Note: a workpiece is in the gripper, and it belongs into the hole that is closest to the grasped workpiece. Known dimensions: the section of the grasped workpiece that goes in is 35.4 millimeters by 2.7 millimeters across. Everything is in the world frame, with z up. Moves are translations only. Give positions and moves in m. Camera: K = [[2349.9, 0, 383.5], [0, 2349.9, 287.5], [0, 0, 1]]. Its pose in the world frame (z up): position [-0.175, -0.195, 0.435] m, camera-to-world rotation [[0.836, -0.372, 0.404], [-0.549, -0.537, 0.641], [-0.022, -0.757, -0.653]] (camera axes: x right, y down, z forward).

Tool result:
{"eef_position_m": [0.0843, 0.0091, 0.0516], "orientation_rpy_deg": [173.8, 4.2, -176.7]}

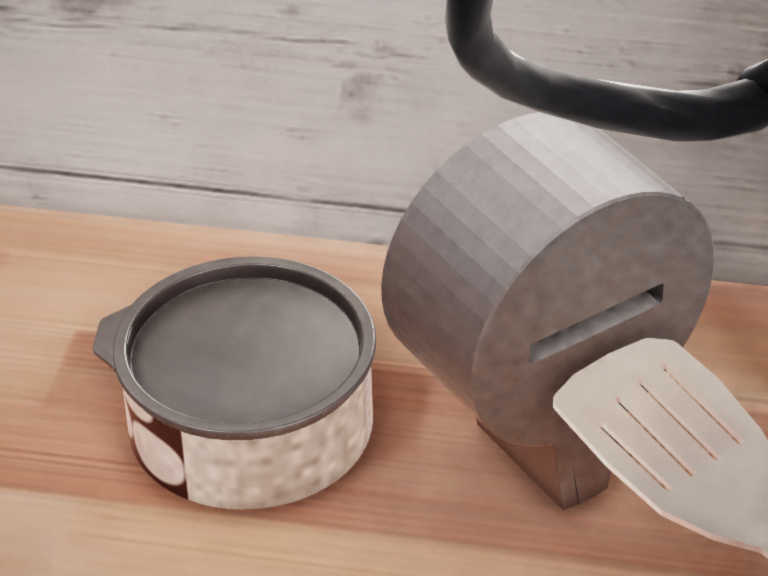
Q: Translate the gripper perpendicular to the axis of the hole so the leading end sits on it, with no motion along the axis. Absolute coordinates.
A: [0.0867, 0.0091, 0.0584]
